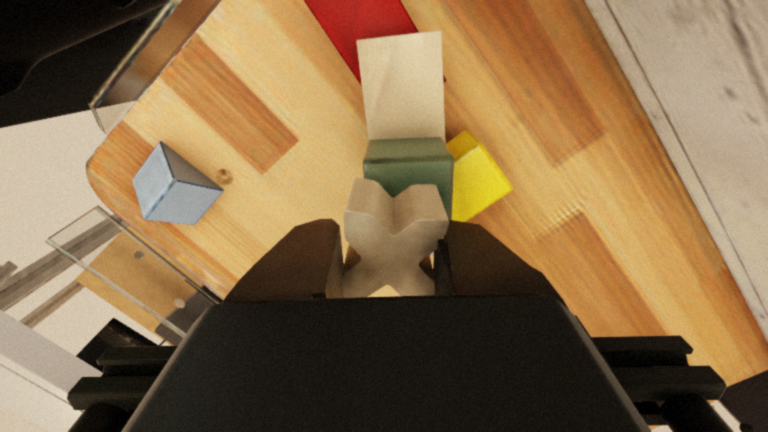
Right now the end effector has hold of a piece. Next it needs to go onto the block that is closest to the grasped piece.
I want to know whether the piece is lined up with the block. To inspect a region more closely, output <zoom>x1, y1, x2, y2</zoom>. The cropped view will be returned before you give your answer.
<zoom>280, 60, 540, 320</zoom>
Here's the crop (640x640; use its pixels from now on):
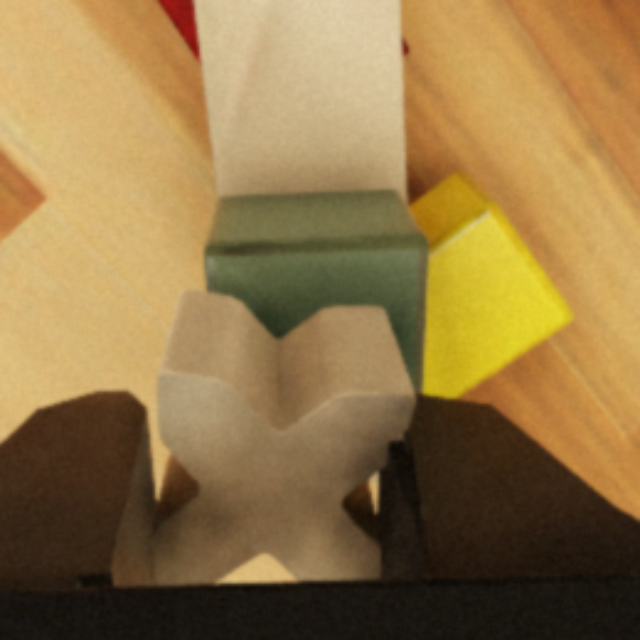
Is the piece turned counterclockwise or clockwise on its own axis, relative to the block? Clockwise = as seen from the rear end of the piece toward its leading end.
clockwise
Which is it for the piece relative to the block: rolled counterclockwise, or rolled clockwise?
clockwise
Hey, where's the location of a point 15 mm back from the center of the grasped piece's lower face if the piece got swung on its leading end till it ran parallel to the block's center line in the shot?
(274, 450)
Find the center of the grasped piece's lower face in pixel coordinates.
(272, 391)
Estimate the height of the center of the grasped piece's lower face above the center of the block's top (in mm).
9.8
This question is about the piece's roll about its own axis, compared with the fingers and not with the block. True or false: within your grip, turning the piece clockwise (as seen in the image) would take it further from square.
True
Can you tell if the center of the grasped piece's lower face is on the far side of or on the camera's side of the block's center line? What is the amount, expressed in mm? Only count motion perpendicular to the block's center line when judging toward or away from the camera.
0.8 mm to the far side
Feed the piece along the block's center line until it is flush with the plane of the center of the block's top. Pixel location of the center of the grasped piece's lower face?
(271, 359)
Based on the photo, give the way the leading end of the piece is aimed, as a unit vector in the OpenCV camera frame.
[0.01, -0.42, 0.91]
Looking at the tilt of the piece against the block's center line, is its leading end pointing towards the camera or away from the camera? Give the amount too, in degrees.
0°
